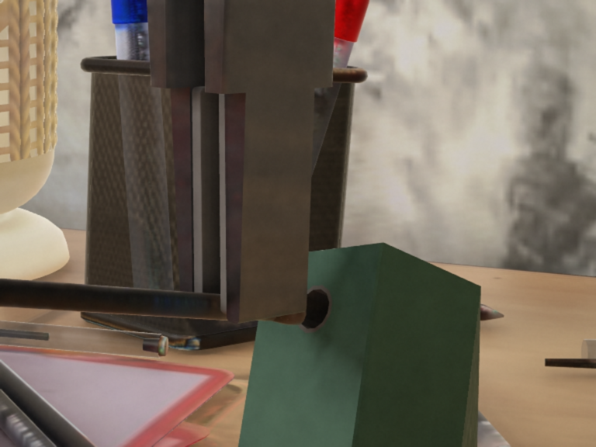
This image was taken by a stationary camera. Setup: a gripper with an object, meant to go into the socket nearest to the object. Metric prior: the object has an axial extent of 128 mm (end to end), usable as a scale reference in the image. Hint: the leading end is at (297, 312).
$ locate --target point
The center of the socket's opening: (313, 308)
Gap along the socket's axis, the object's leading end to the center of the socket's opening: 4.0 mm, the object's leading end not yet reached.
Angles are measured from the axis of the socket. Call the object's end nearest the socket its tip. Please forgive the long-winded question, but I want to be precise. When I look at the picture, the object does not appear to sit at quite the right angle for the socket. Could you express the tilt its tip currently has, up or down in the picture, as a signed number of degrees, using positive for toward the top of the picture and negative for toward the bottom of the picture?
+13°
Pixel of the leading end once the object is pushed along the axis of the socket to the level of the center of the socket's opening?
(309, 316)
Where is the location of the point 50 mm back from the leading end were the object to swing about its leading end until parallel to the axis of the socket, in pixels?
(130, 247)
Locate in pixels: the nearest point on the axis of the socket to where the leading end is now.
(301, 304)
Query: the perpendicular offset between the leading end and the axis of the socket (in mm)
2.1 mm
